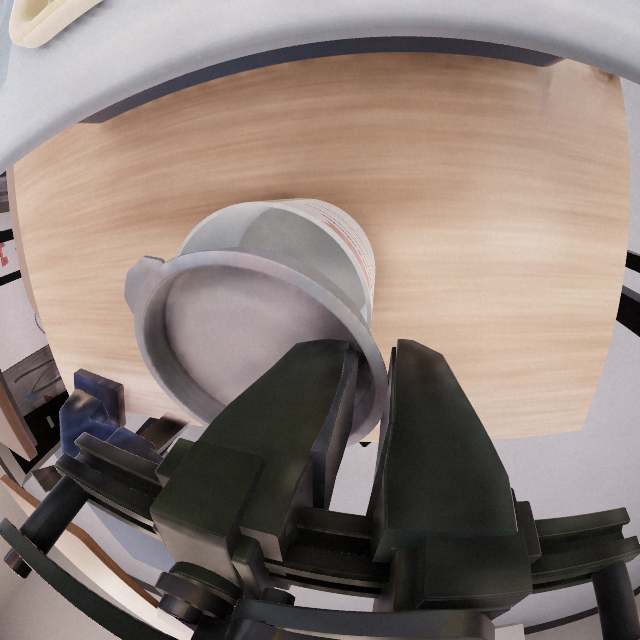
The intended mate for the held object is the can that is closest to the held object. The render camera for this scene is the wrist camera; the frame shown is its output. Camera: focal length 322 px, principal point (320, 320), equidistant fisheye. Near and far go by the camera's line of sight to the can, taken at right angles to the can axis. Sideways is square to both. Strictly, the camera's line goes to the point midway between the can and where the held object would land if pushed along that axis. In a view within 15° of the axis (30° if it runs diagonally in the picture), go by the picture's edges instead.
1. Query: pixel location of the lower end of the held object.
(262, 352)
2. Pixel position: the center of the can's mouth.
(259, 313)
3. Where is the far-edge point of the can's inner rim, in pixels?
(211, 375)
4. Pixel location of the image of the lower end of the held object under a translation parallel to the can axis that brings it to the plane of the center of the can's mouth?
(274, 336)
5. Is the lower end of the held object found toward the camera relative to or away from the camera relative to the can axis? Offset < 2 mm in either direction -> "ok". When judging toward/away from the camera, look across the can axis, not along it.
away
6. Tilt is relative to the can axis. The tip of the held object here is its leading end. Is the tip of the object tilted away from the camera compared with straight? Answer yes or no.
no
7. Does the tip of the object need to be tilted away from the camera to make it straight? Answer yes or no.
yes
